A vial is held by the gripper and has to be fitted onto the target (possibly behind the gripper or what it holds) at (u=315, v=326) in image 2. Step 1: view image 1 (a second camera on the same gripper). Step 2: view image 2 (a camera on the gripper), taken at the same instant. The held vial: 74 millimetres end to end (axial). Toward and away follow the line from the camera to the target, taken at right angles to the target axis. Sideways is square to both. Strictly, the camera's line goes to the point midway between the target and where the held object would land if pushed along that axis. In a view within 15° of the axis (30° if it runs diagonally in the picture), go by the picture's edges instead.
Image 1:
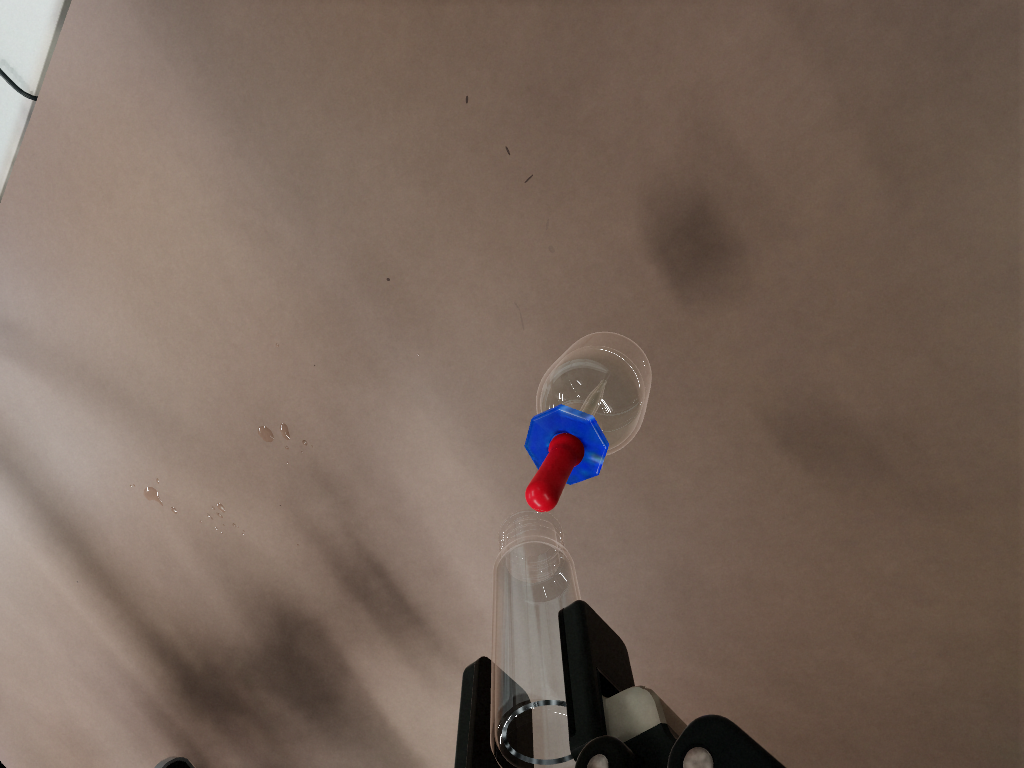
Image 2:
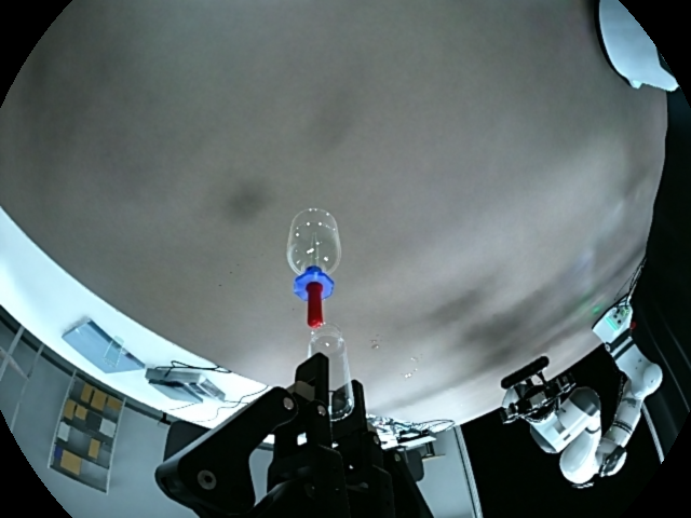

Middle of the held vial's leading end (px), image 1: (530, 534)
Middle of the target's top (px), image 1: (537, 502)
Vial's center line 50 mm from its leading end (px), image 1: (541, 655)
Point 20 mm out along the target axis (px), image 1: (519, 536)
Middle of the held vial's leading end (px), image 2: (326, 333)
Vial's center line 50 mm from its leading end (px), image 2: (328, 378)
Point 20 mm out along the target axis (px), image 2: (315, 348)
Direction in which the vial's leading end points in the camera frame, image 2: [-0.08, -0.31, 0.95]
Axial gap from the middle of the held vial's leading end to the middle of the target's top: 0.0073 m
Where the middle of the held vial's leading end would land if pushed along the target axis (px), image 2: (326, 325)
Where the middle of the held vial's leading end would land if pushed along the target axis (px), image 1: (536, 522)
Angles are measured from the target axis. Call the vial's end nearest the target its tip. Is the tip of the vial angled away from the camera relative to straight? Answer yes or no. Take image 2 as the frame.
yes
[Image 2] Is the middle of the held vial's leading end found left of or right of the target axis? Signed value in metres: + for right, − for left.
0.0088
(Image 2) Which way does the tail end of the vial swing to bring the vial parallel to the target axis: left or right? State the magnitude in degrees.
Right, 1°
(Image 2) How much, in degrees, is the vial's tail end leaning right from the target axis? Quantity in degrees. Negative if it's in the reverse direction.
-1
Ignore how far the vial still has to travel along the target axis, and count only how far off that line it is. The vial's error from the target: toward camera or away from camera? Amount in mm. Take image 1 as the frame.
Away from camera, 8.3 mm.
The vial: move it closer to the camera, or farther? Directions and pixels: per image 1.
Closer
